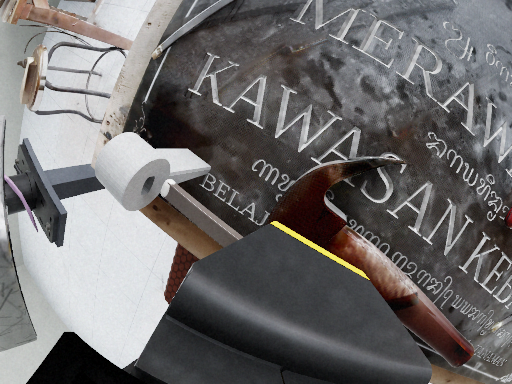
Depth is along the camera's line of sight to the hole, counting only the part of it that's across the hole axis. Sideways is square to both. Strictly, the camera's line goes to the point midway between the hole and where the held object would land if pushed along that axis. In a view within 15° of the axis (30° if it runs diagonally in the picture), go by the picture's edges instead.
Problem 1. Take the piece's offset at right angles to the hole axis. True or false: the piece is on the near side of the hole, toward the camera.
True

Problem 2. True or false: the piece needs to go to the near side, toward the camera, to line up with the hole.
False

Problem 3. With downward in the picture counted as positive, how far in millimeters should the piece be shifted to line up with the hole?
+5.5 mm

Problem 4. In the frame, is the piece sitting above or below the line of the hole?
Above
